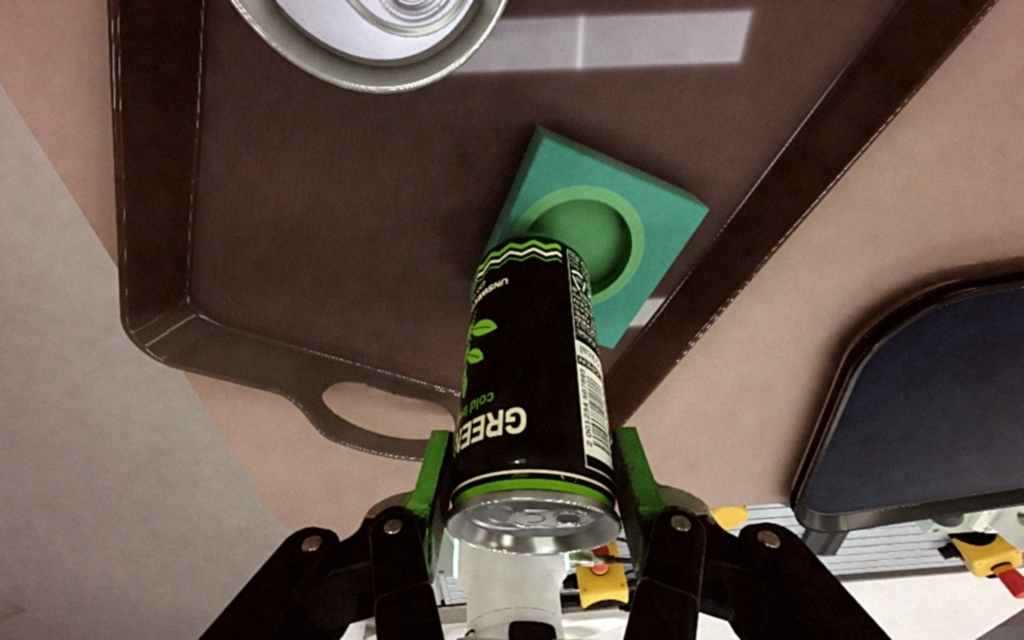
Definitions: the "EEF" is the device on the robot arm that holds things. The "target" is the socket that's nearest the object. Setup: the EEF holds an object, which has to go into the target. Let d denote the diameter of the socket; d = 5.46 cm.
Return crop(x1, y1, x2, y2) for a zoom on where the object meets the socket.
crop(310, 40, 900, 630)
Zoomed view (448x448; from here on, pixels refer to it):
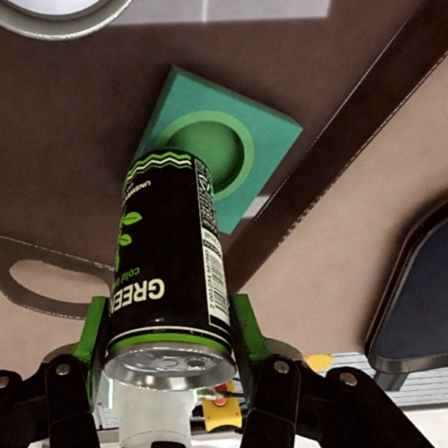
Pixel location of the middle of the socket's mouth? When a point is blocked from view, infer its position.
[202, 161]
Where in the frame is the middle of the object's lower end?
[168, 173]
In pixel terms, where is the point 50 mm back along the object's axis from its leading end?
[168, 235]
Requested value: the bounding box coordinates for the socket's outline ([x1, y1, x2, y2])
[159, 120, 244, 197]
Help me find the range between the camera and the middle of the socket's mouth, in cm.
21.8 cm
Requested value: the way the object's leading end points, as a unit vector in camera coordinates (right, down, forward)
[0.03, -0.74, 0.67]
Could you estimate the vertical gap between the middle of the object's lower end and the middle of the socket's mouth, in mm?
5 mm
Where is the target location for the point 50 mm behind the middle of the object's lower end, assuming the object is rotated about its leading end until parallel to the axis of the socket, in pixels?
[178, 221]
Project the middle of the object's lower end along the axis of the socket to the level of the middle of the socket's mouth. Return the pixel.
[167, 169]
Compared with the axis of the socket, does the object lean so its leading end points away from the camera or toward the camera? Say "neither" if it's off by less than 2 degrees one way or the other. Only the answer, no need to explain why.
toward
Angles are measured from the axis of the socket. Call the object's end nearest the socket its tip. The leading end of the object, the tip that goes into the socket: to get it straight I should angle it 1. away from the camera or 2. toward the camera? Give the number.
1
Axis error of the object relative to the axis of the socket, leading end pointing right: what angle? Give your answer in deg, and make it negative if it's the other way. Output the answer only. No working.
9
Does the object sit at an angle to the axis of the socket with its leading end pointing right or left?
right
